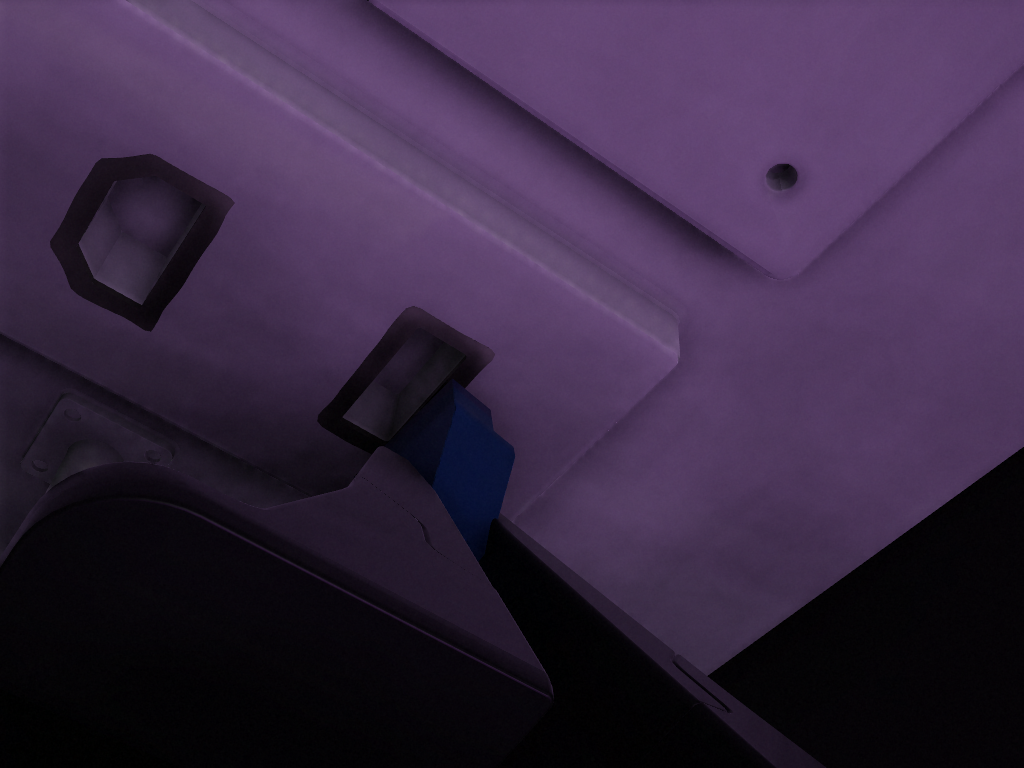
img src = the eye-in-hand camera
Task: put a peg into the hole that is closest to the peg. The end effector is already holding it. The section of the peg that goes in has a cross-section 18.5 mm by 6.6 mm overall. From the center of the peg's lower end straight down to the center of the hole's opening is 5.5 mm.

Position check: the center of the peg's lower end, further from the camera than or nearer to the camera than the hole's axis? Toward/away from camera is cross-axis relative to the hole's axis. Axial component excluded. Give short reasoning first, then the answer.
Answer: Leading end at (421, 443), hole at (401, 389)
Gap along the axis ≈ 5.5 mm
Pushed straight in, it lands at (426, 415)
Its miss has a component of 20.6 px further from the camera
Scale that way ≈ 5.95 px/mm
Offset = 20.6 / 5.95 = 3.5 mm
Answer: Further

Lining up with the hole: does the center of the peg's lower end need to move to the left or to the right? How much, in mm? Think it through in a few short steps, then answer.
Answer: Leading end at (421, 443), hole at (401, 389)
Gap along the axis ≈ 5.5 mm
Pushed straight in, it lands at (426, 415)
Its miss has a component of 29.7 px to the right
Scale that way ≈ 7.84 px/mm
Offset = 29.7 / 7.84 = 3.8 mm
Answer: Left, 3.8 mm

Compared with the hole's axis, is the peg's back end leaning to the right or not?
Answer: Yes

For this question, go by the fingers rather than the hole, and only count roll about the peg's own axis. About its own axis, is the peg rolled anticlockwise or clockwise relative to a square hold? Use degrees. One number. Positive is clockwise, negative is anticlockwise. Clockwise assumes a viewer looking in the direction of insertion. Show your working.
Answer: Across its leading end, its midline runs from (401, 428) to (441, 458)
Square in the fingers, that would run from (399, 430) to (443, 456)
So it's rolled about 8° clockwise
Answer: 8

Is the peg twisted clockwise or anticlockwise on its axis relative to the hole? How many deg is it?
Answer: Clockwise, 8°

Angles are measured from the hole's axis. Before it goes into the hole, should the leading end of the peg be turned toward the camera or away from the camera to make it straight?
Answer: toward

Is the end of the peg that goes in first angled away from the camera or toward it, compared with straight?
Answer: away
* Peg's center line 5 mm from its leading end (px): (422, 463)
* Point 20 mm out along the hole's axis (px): (378, 499)
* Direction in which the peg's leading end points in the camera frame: [-0.09, -0.44, 0.89]
